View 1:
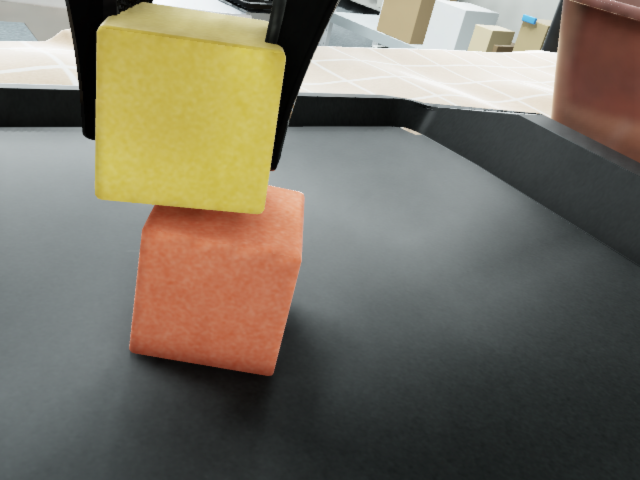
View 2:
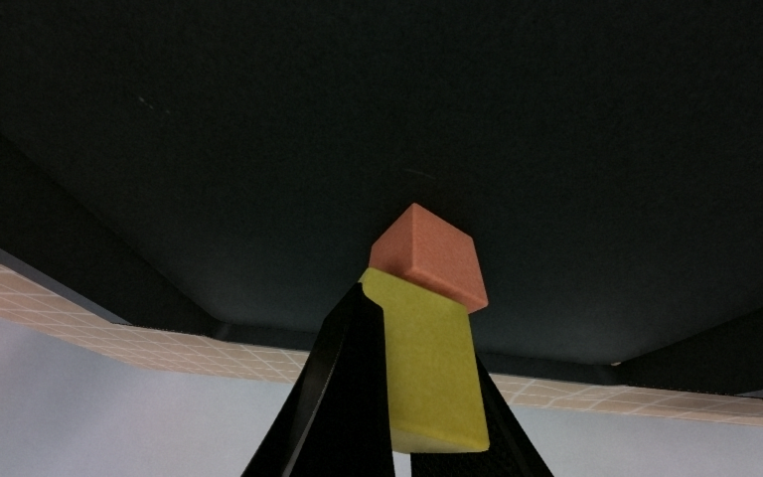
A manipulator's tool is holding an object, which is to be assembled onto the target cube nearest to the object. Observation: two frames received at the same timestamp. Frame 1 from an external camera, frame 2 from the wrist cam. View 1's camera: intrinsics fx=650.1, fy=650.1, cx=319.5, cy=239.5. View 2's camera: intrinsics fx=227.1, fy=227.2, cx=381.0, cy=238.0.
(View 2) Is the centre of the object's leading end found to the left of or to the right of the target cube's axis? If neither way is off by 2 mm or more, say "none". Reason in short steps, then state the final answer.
Leading end at (394, 309), target cube at (421, 307)
Gap along the axis ≈ 5.1 mm
Pushed straight on, it lands at (395, 296)
Its miss has a component of 26.1 px to the left
Scale that way ≈ 2.71 px/mm
Offset = 26.1 / 2.71 = 9.6 mm
Answer: Left

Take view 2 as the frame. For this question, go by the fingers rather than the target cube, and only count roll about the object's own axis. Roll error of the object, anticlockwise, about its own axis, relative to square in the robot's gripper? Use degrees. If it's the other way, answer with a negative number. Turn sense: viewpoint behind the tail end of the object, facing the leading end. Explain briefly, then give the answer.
Across its leading end, its midline runs from (348, 292) to (436, 325)
Square in the fingers, that would run from (352, 288) to (431, 327)
So it's rolled about 9° anticlockwise
Answer: 9

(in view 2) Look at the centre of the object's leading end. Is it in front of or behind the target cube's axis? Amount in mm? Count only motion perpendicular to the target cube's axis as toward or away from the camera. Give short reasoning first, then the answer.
View 2: leading end at (394, 309), target cube at (421, 307)
View 1: leading end at (184, 177), target cube at (232, 206)
Let g be the gap along the axis, d the offset away from view 2's camera, and s the offset to the right in view 2
s ≈ -9.6 mm
In view 2 it looks 1.0 mm out along the axis: 0.88 g + 0.48 d + 0.03 s = 1.0
In view 1 it looks 4.6 mm out along the axis: 0.89 g - 0.37 d + 0.25 s = 4.6
Solving: g = 5.1 mm, d = -6.7 mm
Answer: 6.7 mm in front

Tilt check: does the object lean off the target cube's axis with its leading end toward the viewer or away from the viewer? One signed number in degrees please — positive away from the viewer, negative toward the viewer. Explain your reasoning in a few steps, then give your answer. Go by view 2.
Leading end at (394, 309)
20 mm back along its center line: (388, 372)
If it were straight, that would be at (389, 373)
The difference has a component of 1.1 px toward the viewer
At about 1.04 px/mm, that's 1.1 / 1.04 = 1.1 mm
Its tail end leans asin(1.1 / 20) = 3° that way, so its leading end points away from the viewer
Answer: 3

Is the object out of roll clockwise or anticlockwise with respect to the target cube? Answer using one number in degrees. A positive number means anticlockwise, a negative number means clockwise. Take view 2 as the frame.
8
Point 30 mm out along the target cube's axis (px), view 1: (253, 82)
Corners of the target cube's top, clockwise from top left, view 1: (173, 163), (305, 190), (302, 256), (140, 226)
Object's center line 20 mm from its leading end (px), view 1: (191, 91)
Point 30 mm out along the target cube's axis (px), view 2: (423, 403)
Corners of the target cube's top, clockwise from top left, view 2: (360, 308), (414, 267), (490, 306), (426, 334)
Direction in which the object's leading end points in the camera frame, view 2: [0.13, -0.66, 0.74]
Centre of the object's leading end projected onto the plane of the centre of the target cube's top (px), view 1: (182, 197)

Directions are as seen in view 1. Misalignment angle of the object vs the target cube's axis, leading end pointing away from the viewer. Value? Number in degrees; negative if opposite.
-2

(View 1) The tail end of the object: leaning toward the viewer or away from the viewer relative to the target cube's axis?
Away
